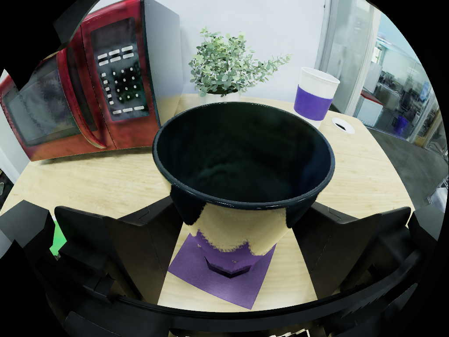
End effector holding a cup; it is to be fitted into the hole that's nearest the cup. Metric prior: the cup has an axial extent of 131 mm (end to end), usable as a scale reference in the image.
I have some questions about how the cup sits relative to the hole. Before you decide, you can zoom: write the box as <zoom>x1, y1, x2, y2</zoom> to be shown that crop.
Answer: <zoom>150, 100, 360, 310</zoom>
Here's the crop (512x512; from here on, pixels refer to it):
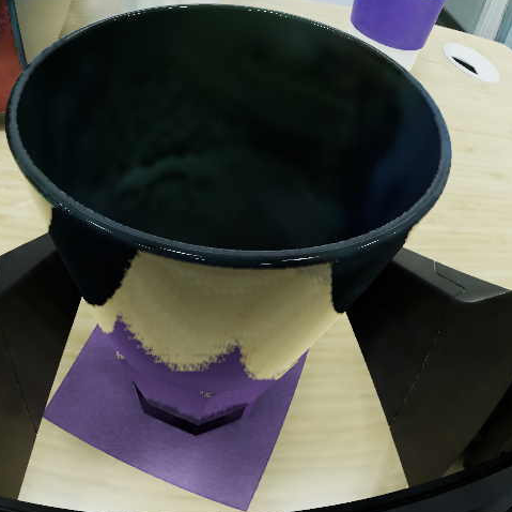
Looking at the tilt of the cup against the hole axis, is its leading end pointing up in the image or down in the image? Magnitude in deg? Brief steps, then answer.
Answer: Leading end at x=198, y=364
50 mm back along its center line: x=207, y=309
If it were straight, that would be at x=209, y=324
The difference has a component of 15.3 px up in the image
At about 2.96 px/mm, that's 15.3 / 2.96 = 5.2 mm
Its upper end leans asin(5.2 / 50) = 6° that way, so its leading end points down in the image
Answer: 6 degrees down
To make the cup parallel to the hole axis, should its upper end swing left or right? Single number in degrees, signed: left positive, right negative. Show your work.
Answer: Leading end at x=198, y=364
50 mm back along its center line: x=207, y=309
If it were straight, that would be at x=209, y=324
The difference has a component of 1.4 px left
At about 3.22 px/mm, that's 1.4 / 3.22 = 0.4 mm
Its upper end leans asin(0.4 / 50) = 0° that way
Answer: 0
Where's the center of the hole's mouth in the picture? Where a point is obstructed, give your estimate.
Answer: x=197, y=366
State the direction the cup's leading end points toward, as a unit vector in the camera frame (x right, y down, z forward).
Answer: [-0.02, 0.74, 0.67]
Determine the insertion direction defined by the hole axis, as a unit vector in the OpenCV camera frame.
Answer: [-0.03, 0.67, 0.74]
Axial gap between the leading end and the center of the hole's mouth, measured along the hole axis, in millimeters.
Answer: Unclear when looking along the axis: about 0 to 18 mm. A side view would settle it.
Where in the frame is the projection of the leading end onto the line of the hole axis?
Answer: x=198, y=364
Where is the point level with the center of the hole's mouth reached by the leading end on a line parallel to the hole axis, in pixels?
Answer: x=198, y=366
